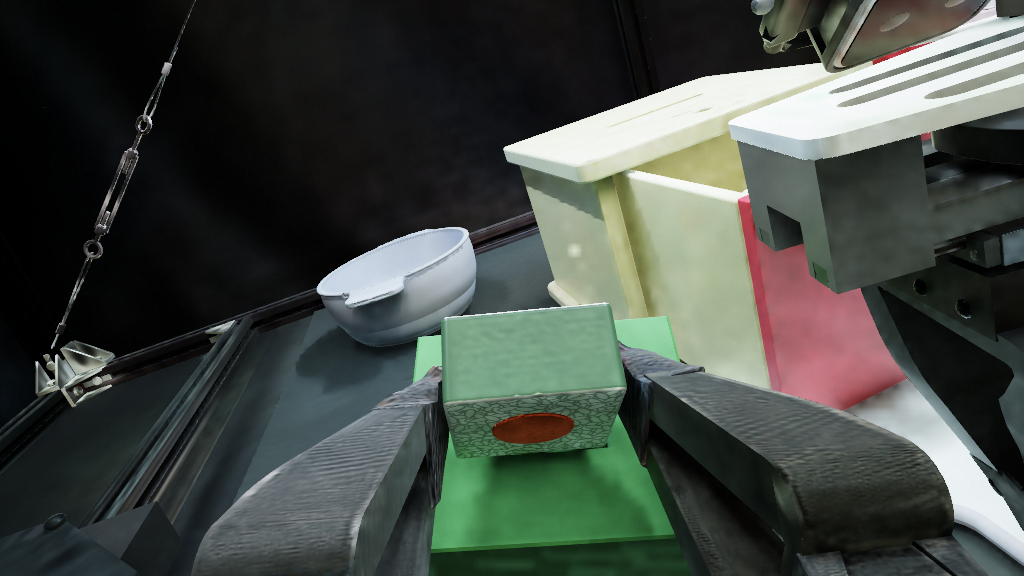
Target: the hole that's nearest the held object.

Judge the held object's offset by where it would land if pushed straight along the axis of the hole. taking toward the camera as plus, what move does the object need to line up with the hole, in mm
-4 mm
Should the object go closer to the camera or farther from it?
Farther
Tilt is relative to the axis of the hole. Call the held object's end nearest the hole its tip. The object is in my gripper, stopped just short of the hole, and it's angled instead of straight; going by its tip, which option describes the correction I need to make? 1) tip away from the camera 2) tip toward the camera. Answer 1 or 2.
2
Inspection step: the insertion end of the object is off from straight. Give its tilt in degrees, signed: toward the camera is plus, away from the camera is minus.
-11.9°
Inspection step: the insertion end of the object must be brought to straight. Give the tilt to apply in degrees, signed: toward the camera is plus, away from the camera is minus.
11.9°
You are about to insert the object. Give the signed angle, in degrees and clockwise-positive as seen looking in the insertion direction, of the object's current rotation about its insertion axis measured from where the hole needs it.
-2.9°
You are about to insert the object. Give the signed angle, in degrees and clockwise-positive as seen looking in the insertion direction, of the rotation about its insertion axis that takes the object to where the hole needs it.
+2.9°
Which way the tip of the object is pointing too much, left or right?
It points too much to the left.
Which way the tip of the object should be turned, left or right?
It should be turned to the right.
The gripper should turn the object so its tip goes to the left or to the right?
So the tip goes to the right.
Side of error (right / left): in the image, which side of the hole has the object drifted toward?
Left
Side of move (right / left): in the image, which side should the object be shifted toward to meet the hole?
Right
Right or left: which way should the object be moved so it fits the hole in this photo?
right
